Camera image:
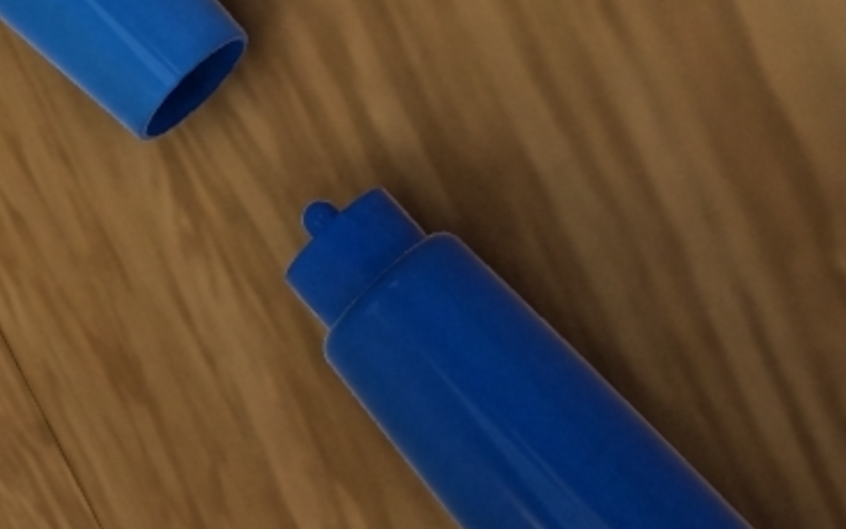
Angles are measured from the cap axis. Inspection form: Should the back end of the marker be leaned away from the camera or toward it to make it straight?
The back end should be leaned 8° away from the camera.

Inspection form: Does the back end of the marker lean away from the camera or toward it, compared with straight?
The back end leans 8° toward the camera.

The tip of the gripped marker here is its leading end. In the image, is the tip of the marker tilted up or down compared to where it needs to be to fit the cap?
up

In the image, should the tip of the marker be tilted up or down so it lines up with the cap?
down
